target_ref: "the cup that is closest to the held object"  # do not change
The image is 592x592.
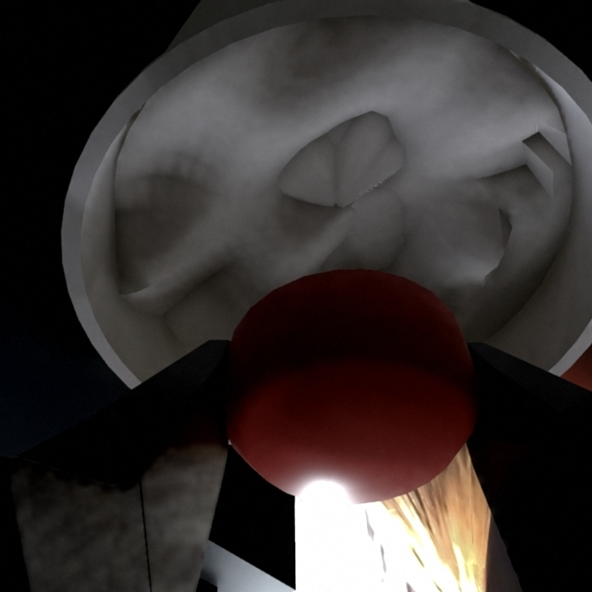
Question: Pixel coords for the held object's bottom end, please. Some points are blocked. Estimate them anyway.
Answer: [345, 365]
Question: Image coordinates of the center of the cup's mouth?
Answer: [345, 292]
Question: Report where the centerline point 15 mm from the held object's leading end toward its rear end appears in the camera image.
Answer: [352, 431]
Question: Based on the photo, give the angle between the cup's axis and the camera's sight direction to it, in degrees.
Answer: 39 degrees
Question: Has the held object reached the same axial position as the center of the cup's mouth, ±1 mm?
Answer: No
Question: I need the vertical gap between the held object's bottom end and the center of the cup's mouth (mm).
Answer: 20.2 mm
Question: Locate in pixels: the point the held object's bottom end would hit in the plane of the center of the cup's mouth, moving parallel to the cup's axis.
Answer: [337, 294]
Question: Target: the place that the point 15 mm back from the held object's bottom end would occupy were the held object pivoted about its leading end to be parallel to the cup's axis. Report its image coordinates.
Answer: [351, 433]
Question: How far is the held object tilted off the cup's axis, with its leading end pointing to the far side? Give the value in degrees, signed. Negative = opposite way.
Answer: 2
